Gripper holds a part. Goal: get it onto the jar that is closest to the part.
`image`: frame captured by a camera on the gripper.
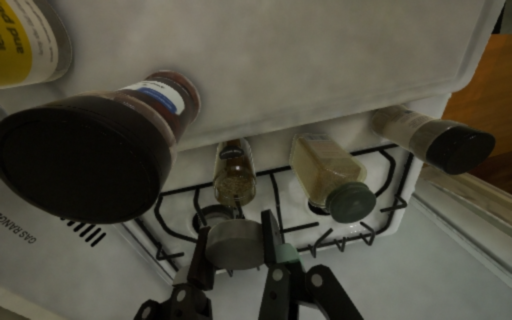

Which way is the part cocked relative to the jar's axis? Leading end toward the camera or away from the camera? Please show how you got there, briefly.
If it were straight, the part would be seen about 54° from end-on
It's seen about 60° from end-on
Its rear end leans 60 - 54 = 6° away from the camera, so its leading end points toward the camera
=> toward
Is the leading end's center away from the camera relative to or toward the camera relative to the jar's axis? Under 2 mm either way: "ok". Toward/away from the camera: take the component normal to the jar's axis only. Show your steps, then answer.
Leading end at [239, 237], jar at [235, 192]
Gap along the axis ≈ 44.0 mm
Pushed straight on, it lands at [237, 196]
Its miss has a component of 3.6 px away from the camera
Scale that way ≈ 0.81 px/mm
Offset = 3.6 / 0.81 = 4.4 mm
=> away
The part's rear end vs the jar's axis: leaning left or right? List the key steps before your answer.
Leading end at [239, 237]
10 mm back along its center line: [238, 250]
If it were straight, that would be at [239, 250]
The difference has a component of 1.2 px left
At about 1.47 px/mm, that's 1.2 / 1.47 = 0.8 mm
Its rear end leans asin(0.8 / 10) = 5° that way, so its leading end points right
=> left
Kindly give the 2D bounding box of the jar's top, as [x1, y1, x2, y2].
[213, 175, 256, 207]
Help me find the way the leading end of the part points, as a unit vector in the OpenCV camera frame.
[-0.04, -0.59, 0.81]
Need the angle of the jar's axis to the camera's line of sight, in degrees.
41°
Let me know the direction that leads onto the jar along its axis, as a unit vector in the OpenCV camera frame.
[-0.12, -0.51, 0.85]
